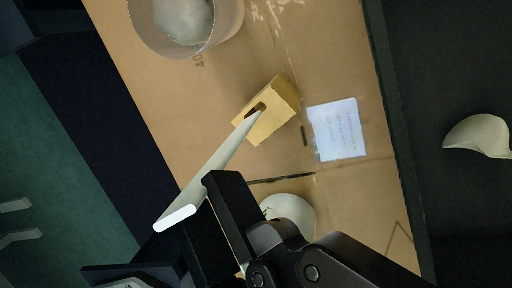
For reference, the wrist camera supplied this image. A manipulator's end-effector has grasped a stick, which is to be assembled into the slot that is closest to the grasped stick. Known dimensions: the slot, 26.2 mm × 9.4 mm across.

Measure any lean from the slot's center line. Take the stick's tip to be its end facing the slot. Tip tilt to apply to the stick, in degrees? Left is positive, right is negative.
-4.2°

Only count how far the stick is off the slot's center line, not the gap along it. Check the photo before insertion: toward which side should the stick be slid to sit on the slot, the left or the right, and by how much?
The left, 2.5 mm

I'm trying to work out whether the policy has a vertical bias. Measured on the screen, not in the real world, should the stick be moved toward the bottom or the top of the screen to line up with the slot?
Bottom

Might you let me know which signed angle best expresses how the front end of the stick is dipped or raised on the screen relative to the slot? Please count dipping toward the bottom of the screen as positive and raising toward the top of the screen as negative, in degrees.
+6.7°

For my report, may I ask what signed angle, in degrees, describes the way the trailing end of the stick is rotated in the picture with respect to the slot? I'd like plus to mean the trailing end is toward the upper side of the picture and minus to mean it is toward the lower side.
+6.7°

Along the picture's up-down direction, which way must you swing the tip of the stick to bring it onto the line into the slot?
Upward

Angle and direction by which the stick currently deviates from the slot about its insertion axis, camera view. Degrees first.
10.7° clockwise

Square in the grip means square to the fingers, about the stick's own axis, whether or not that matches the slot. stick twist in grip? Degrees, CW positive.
+10.4°

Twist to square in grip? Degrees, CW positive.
-10.4°

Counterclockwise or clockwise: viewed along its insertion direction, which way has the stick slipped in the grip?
It has slipped clockwise in the grip.
